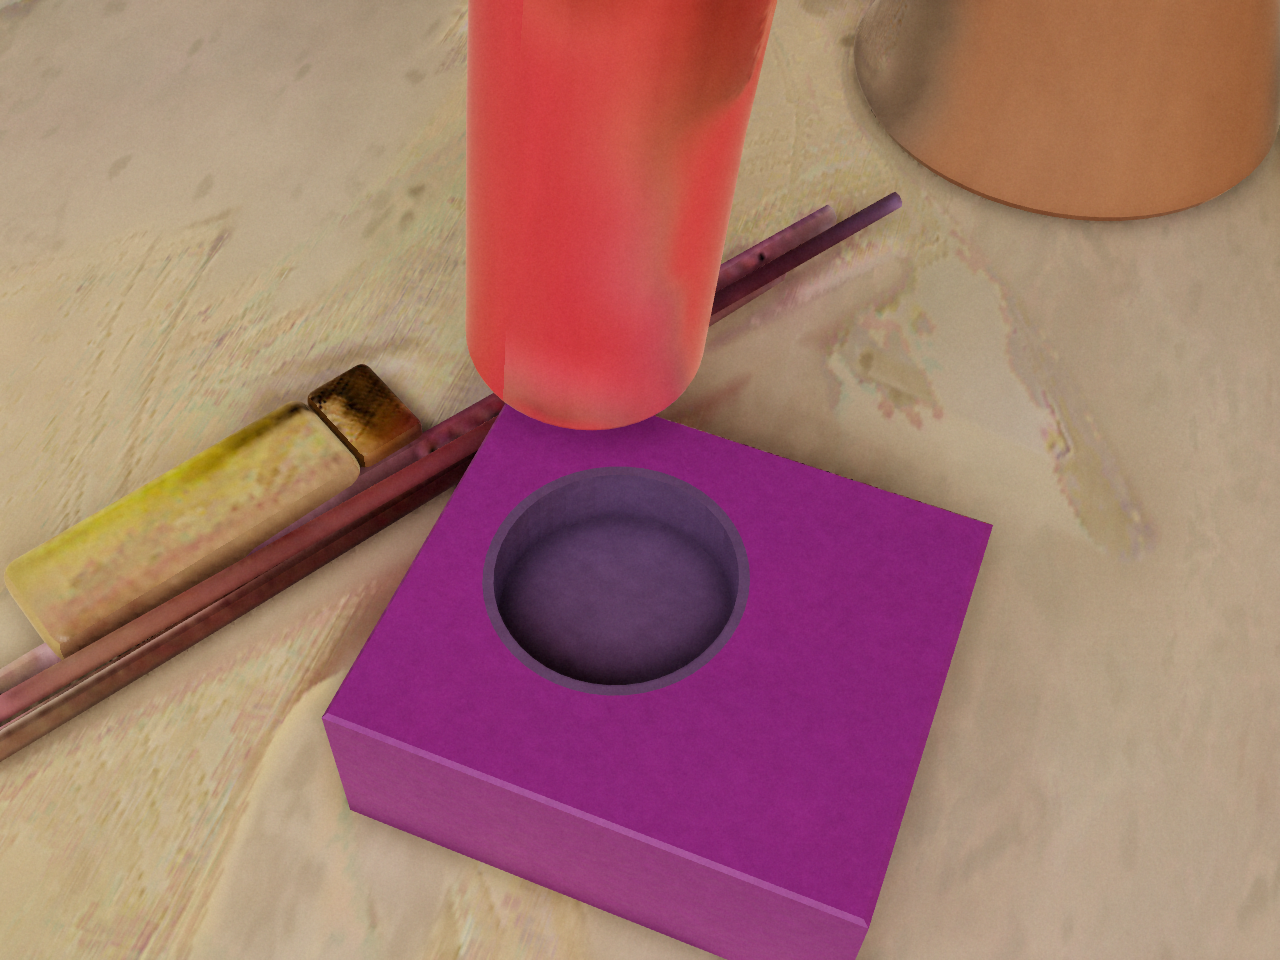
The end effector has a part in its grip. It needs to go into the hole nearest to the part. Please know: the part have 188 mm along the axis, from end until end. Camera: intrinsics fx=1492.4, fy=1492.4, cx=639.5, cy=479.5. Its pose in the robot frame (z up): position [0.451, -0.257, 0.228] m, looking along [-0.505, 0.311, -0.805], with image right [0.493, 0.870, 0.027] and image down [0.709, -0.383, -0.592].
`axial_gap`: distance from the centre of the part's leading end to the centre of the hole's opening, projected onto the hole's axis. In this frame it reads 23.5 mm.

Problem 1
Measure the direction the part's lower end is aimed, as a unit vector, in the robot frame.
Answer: [-0.07, -0.06, -1.00]
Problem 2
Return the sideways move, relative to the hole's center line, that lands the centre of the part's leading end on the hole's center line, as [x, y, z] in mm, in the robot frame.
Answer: [27.2, -9.2, 0.0]
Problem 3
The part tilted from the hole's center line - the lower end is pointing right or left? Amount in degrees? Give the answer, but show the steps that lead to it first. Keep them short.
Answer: Lower end at (586, 337)
50 mm back along its center line: (617, 83)
If it were straight, that would be at (585, 73)
The difference has a component of 32.6 px right
At about 7.9 px/mm, that's 32.6 / 7.9 = 4.1 mm
Its back end leans asin(4.1 / 50) = 5° that way, so its lower end points left
Answer: 5° left
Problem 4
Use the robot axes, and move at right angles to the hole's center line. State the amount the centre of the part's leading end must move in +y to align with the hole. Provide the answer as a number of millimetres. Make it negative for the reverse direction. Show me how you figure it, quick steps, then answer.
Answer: Move right ≈ 5.2 mm, along [0.49, 0.87, 0.00]
Move away from the camera ≈ -28.2 mm, along [-0.87, 0.49, 0.00]
y: 5.2 × 0.87 + -28.2 × 0.49 = -9.3 mm
Answer: -9.3
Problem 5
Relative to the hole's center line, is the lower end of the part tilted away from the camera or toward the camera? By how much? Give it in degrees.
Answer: 2° away
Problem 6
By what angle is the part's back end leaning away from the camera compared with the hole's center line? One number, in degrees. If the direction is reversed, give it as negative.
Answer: -2
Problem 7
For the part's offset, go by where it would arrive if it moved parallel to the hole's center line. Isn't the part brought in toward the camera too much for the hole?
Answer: No
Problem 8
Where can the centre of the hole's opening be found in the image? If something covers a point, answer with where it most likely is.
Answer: (617, 574)
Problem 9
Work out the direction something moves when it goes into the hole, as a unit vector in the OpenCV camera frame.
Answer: [-0.03, 0.59, 0.81]
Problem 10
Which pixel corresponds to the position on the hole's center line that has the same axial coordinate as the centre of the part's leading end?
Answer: (619, 485)
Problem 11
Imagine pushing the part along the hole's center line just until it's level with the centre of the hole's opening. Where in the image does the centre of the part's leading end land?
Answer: (586, 431)
